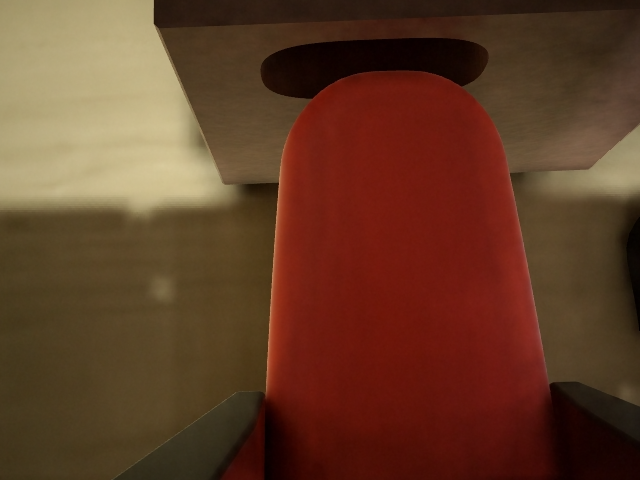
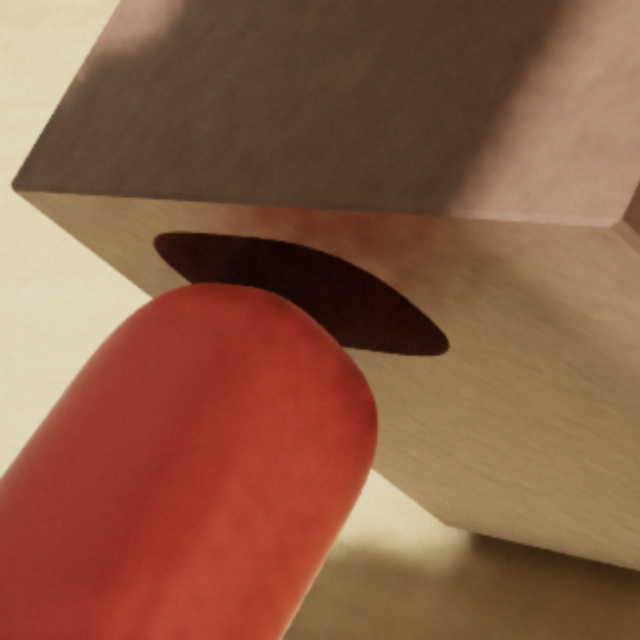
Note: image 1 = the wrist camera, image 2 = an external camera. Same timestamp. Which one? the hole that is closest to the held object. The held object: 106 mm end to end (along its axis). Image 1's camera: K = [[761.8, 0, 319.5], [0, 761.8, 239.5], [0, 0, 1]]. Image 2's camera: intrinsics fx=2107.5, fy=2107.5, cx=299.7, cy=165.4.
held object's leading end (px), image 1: (386, 85)
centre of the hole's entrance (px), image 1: (373, 70)
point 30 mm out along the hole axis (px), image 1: (385, 251)
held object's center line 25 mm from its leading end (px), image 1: (395, 232)
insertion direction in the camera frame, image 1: [-0.04, -0.97, 0.22]
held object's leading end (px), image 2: (289, 317)
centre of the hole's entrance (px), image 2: (295, 293)
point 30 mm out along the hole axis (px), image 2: (151, 562)
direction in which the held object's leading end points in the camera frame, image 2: [0.52, -0.77, 0.36]
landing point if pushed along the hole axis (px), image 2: (303, 291)
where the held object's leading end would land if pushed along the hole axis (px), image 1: (385, 68)
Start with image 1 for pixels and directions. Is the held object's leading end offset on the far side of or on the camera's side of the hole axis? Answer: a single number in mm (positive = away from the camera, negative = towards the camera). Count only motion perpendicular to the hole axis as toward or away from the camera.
-0.4
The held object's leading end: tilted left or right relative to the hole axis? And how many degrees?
0 degrees
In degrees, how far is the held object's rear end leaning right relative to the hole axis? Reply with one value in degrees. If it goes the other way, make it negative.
0
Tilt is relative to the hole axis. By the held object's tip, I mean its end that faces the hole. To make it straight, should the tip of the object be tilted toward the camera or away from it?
The tip should be tilted 5° toward the camera.
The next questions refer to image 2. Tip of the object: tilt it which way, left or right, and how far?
5° to the left
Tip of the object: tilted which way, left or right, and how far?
5° to the right
